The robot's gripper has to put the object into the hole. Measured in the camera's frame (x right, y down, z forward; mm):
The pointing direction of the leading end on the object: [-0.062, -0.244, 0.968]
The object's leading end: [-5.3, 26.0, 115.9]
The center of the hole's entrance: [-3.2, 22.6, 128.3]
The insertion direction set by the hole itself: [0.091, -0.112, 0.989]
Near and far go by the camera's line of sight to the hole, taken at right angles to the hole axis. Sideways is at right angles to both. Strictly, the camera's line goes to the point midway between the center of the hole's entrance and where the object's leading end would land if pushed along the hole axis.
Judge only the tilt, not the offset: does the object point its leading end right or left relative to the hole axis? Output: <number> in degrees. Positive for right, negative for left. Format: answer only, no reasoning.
-11
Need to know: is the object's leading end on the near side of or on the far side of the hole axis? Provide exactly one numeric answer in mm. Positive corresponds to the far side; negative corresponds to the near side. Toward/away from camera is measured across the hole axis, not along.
+2.1
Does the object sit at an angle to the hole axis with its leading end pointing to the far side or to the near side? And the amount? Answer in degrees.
near side, 4°
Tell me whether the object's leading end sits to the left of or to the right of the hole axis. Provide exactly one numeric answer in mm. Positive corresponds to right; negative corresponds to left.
-0.2
